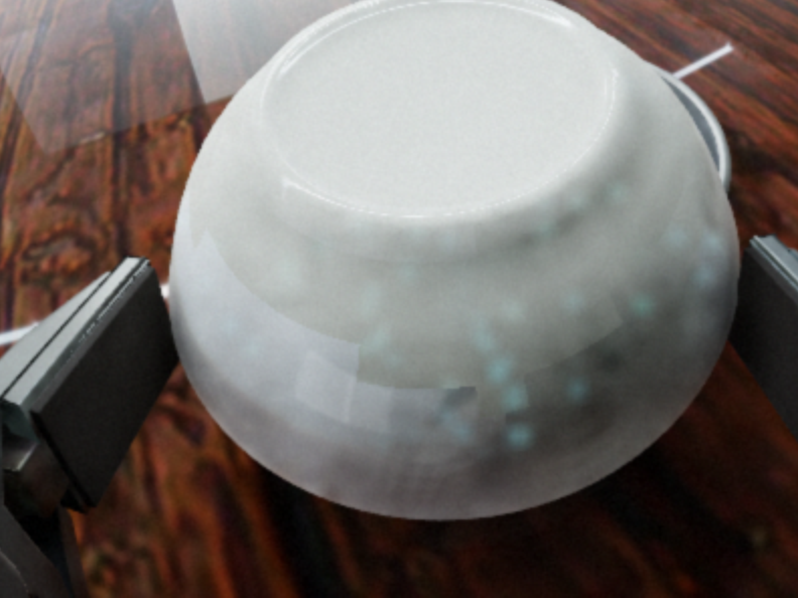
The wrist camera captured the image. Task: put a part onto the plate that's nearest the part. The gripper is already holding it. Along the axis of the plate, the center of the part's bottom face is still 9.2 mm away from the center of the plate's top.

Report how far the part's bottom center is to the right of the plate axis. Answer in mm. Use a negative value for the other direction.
-21.3
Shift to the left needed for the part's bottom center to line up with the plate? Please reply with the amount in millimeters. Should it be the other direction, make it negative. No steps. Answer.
-21.3
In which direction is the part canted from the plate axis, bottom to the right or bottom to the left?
Right
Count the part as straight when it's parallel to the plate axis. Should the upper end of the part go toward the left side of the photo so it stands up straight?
No
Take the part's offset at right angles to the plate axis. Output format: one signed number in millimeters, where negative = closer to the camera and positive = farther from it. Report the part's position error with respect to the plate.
-34.1
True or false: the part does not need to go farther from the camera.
False
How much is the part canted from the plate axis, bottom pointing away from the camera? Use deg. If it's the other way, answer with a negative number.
0
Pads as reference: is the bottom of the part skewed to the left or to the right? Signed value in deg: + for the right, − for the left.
+2
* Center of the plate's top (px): [566, 134]
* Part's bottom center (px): [451, 224]
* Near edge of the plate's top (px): [569, 280]
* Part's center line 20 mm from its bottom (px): [442, 140]
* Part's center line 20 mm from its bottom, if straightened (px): [446, 141]
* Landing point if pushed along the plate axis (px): [452, 254]
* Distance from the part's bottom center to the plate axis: 40.2 mm
